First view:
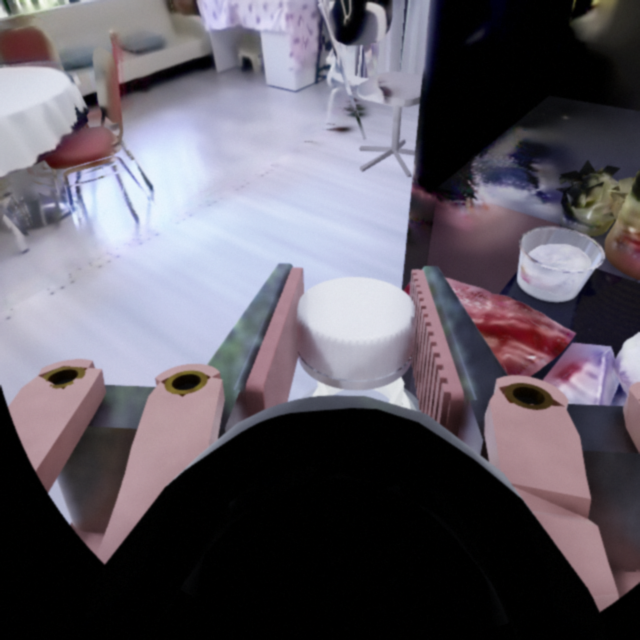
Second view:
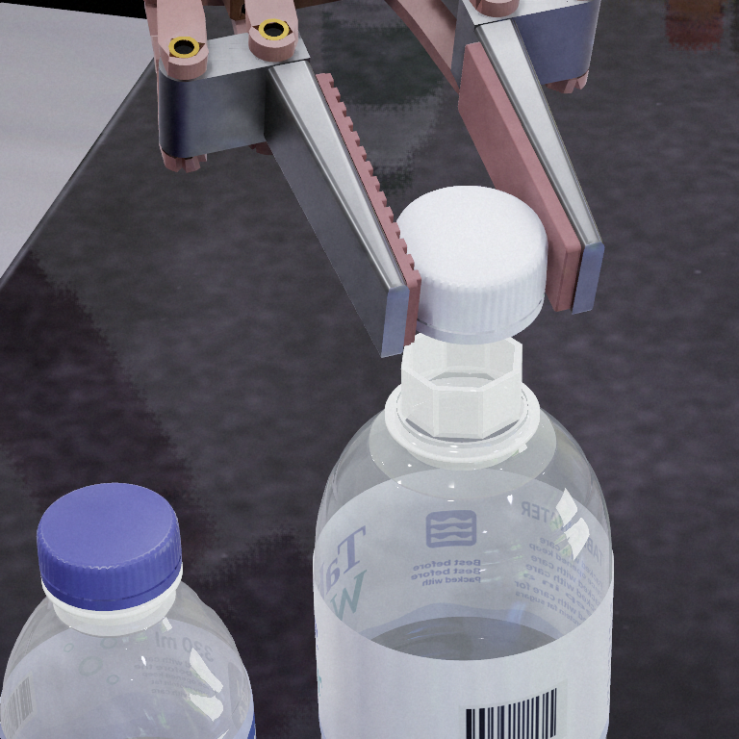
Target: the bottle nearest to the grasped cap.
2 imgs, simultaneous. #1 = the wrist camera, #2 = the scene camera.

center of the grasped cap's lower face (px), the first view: (354, 351)
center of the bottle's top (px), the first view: (360, 380)
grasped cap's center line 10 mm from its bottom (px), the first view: (355, 320)
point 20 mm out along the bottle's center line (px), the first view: (361, 332)
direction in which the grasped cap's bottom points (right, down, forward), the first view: [0.02, 0.83, 0.56]
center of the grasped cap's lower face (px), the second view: (466, 290)
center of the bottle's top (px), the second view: (461, 356)
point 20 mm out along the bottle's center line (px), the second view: (461, 271)
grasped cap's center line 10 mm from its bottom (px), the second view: (469, 252)
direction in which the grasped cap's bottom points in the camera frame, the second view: [-0.02, 0.71, 0.71]
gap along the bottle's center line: 1.42 cm
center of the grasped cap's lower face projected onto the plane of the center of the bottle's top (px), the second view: (467, 350)
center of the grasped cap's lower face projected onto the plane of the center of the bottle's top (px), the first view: (354, 384)
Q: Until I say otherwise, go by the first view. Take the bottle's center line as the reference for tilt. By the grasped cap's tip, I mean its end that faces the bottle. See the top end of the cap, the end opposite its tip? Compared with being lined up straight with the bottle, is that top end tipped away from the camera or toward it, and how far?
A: Away from the camera, 10 degrees.
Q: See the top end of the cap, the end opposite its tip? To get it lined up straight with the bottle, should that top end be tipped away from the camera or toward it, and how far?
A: Toward the camera, 10 degrees.
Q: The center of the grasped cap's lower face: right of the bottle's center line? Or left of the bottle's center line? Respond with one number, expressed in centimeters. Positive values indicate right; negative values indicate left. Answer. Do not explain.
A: -0.17
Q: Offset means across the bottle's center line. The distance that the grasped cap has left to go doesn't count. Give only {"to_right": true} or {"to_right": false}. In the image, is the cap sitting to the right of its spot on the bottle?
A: {"to_right": false}
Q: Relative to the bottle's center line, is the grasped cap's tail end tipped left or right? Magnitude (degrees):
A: 1 degree right
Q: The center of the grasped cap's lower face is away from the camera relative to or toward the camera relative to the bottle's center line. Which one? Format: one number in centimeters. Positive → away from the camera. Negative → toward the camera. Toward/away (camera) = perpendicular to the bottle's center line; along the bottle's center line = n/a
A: -0.15
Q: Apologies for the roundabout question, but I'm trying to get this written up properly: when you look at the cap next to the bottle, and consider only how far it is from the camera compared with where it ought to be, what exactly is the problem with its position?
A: It's too close to the camera
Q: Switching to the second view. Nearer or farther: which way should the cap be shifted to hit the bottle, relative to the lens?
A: Nearer
